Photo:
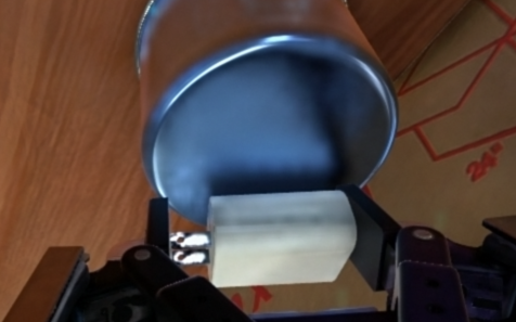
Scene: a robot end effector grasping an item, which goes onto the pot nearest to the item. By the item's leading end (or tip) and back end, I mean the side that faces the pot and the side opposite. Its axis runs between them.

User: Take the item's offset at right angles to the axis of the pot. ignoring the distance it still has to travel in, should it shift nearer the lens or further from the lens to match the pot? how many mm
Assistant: nearer the lens, 26.4 mm

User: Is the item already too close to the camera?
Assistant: No

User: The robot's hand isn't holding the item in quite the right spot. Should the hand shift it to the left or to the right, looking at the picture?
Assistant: It should shift it to the right.

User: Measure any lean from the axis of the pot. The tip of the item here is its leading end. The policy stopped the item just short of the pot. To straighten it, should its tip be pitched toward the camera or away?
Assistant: Its tip should be pitched away from the camera.

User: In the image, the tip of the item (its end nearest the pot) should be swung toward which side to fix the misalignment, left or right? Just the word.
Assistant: left

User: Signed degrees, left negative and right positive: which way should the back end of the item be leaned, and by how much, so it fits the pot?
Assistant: +2°
